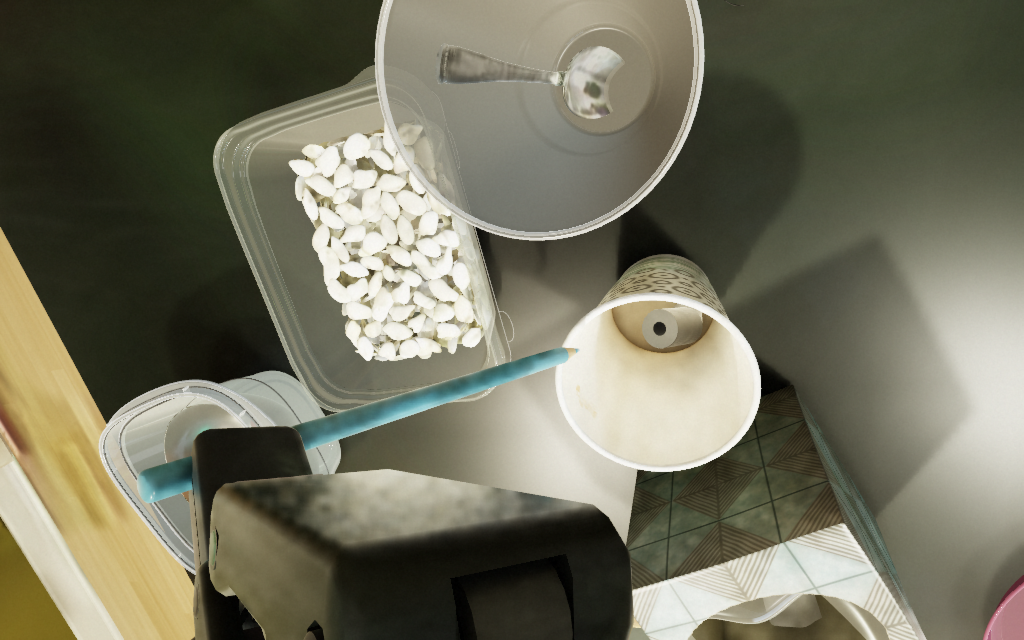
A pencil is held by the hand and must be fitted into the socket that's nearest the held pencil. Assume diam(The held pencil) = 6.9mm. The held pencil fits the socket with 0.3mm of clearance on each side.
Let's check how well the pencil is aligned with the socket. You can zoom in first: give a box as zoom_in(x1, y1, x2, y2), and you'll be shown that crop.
zoom_in(500, 220, 720, 440)
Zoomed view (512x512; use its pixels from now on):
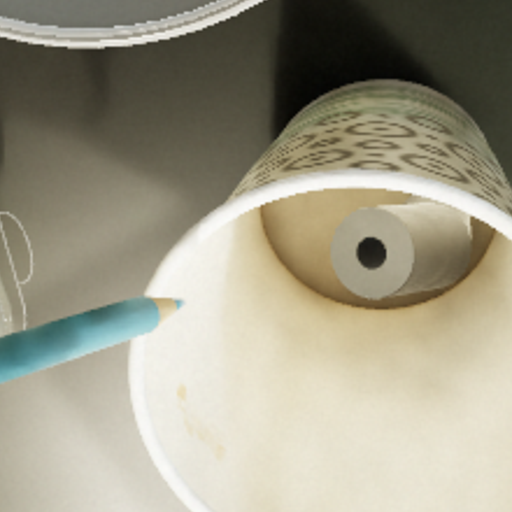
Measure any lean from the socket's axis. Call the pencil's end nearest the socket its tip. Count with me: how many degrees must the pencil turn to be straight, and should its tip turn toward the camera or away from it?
4 degrees, toward the camera.
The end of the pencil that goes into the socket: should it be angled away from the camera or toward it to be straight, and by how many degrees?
Toward the camera, 4°
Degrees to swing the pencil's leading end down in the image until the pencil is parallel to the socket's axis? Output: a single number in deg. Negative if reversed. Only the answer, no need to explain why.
5
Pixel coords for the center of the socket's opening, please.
(371, 253)
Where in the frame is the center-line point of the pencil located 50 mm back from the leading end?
(25, 352)
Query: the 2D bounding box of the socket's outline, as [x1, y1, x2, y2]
[356, 236, 386, 269]
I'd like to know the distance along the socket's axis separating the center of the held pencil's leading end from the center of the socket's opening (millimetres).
78.4 mm
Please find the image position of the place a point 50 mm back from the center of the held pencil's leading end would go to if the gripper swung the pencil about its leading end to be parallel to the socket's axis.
(5, 327)
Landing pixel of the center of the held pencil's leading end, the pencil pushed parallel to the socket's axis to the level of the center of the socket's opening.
(377, 273)
